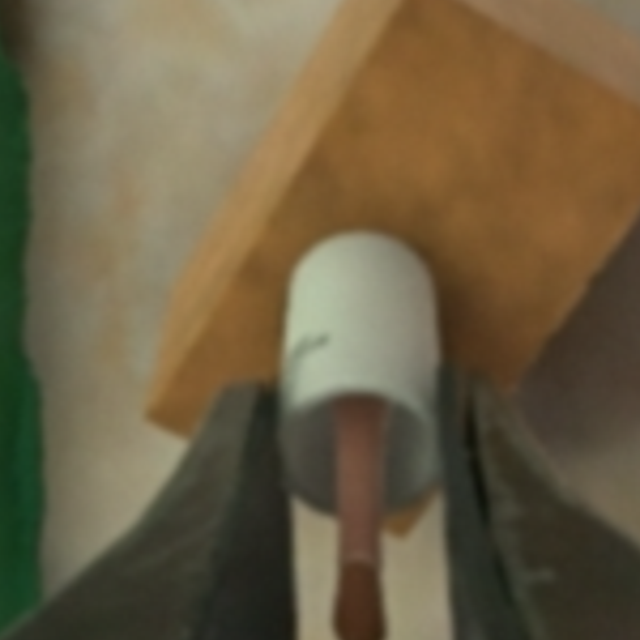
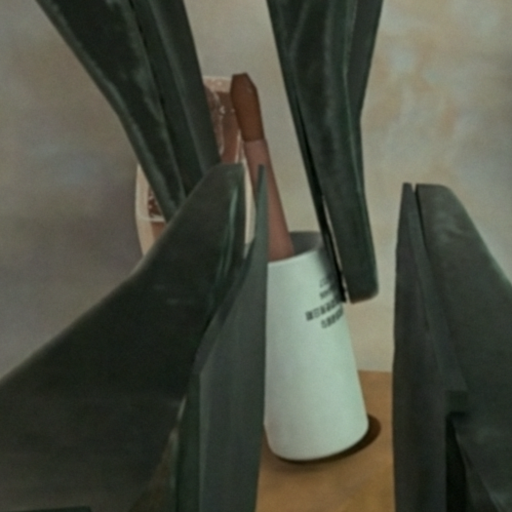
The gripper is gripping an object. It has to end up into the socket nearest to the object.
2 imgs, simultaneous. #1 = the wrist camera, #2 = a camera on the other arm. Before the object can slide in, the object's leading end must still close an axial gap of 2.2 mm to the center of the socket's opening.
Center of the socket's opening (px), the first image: x=358, y=321
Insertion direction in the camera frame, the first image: [-0.07, -0.46, 0.88]
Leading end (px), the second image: x=319, y=438
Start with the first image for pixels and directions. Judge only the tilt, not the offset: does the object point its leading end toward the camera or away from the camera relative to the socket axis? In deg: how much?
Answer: Toward, 1 degree
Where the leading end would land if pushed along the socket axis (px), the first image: x=361, y=284
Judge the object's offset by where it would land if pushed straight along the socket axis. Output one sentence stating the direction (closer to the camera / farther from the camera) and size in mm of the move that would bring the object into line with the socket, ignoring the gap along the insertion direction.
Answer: Move it 4.6 mm farther from the camera.
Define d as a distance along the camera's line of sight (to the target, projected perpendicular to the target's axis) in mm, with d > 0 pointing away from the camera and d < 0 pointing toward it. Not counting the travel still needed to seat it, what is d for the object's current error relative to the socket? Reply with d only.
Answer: -4.6
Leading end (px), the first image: x=361, y=293
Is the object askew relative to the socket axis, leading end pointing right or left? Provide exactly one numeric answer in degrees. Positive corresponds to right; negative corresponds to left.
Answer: +1
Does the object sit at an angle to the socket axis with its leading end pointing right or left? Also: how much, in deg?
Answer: Right, 1 degree
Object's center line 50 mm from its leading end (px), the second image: x=251, y=127
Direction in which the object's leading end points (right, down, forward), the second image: [0.20, 0.96, 0.19]
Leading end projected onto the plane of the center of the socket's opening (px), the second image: x=322, y=451
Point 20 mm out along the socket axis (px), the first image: x=359, y=416
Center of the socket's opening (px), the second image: x=327, y=437
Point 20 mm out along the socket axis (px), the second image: x=299, y=319
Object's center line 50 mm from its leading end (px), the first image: x=359, y=585
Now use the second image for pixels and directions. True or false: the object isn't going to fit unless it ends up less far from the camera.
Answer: False
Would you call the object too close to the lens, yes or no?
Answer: Yes
